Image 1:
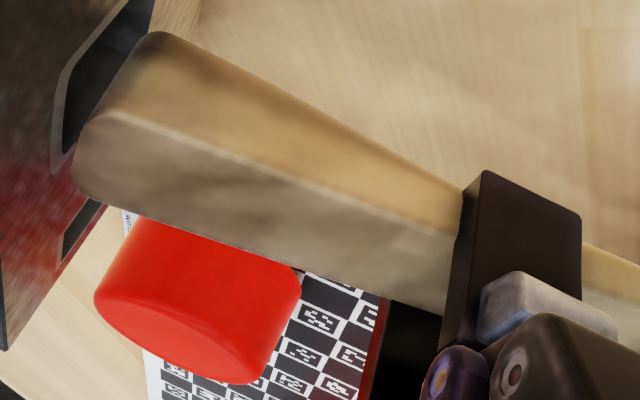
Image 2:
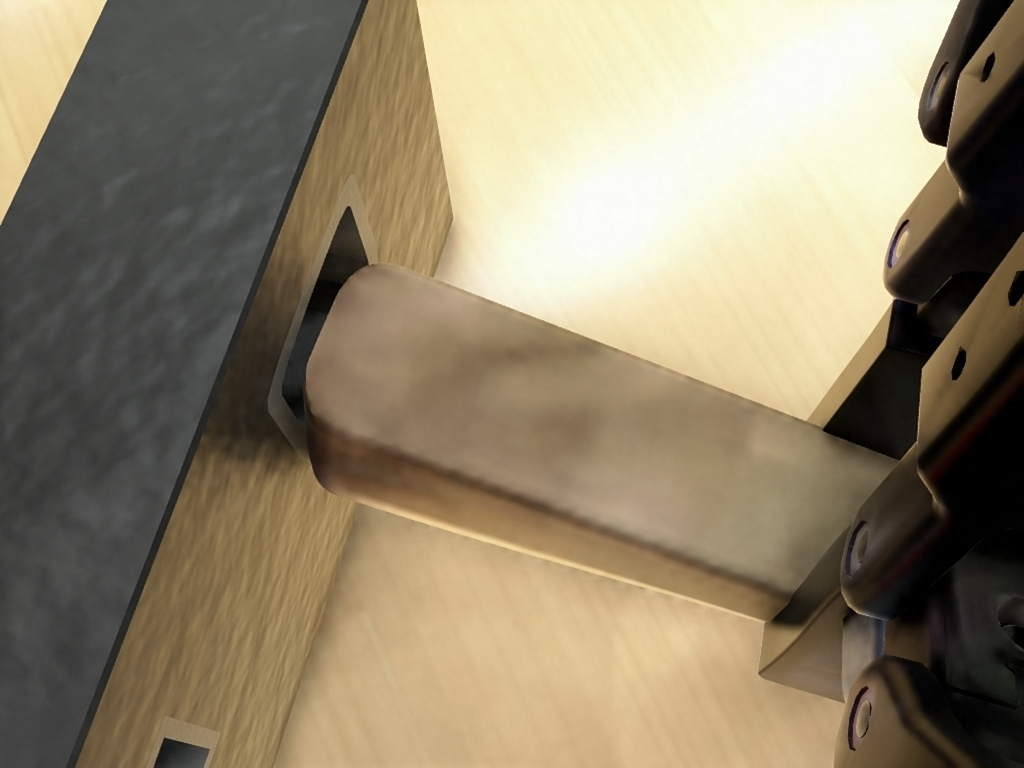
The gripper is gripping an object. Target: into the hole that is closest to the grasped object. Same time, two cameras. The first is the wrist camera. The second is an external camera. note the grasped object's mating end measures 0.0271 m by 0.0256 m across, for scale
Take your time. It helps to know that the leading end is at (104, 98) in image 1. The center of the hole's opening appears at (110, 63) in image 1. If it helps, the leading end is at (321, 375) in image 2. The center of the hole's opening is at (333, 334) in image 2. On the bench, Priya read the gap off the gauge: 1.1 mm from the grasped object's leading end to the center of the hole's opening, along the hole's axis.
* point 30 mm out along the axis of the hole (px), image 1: (265, 152)
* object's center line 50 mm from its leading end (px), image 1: (354, 226)
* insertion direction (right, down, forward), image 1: [-0.86, -0.50, -0.10]
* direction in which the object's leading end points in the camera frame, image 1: [-0.88, -0.45, -0.15]
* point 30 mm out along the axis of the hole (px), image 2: (547, 386)
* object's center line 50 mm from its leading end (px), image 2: (690, 482)
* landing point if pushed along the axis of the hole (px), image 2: (313, 373)
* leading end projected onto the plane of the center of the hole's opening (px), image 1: (99, 95)
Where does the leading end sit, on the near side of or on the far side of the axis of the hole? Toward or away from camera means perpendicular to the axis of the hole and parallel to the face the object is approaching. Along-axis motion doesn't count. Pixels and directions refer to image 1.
far side
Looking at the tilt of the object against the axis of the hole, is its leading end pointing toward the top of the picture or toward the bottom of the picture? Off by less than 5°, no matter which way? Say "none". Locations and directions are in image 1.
none
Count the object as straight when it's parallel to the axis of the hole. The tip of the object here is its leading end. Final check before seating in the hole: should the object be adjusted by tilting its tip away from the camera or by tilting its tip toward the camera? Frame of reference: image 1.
It should be adjusted by tilting its tip 2.8° away from the camera.
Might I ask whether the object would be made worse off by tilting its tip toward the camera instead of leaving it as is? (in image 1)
Yes
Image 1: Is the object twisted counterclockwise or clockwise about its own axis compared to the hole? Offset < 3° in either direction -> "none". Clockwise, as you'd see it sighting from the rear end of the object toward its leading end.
clockwise
